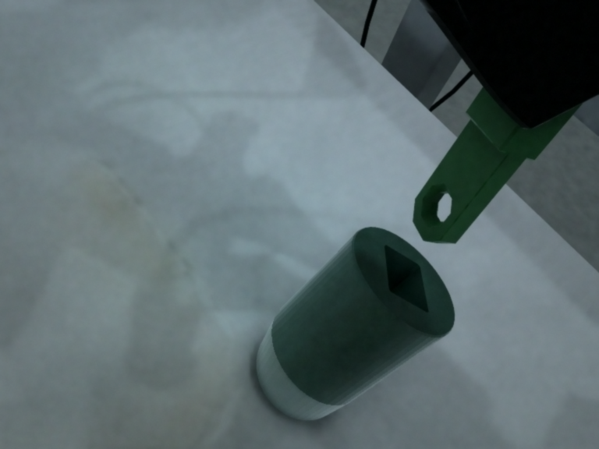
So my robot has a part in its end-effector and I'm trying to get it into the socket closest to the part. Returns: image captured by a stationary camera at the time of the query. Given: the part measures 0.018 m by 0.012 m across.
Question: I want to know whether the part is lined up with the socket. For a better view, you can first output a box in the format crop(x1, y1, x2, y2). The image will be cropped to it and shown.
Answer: crop(279, 80, 599, 400)
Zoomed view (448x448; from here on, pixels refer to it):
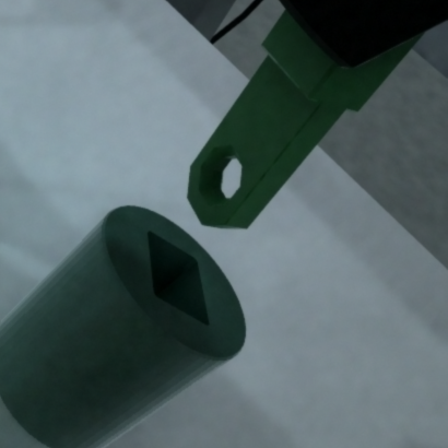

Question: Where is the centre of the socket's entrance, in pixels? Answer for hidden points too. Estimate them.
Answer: (177, 275)

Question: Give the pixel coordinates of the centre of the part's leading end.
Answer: (204, 213)

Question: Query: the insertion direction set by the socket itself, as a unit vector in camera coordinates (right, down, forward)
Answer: [-0.55, 0.64, 0.54]

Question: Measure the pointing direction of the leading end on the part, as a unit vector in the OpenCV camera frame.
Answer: [-0.38, 0.72, 0.59]

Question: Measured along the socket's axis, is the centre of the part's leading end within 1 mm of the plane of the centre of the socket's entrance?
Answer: no

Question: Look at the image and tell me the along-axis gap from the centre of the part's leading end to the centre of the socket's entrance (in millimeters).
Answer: 15

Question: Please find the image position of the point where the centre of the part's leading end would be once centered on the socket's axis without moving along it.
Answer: (224, 235)

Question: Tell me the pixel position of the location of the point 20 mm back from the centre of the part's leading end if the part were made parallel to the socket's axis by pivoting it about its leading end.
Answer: (277, 148)

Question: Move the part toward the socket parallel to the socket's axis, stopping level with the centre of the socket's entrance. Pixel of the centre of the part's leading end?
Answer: (158, 254)

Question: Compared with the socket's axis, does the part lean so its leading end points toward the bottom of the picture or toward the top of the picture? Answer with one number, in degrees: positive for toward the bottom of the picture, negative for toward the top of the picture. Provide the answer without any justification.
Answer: +9

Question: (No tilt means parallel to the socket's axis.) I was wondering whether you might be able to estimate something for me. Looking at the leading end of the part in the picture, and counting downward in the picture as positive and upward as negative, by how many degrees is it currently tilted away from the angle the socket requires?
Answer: +9°

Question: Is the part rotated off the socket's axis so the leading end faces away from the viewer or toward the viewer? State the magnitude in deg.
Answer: 7° away

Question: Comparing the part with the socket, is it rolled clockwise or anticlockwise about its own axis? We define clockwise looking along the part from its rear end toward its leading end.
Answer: anticlockwise

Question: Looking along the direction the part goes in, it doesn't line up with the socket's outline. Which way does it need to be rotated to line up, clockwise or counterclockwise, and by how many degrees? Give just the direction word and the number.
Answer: clockwise 17
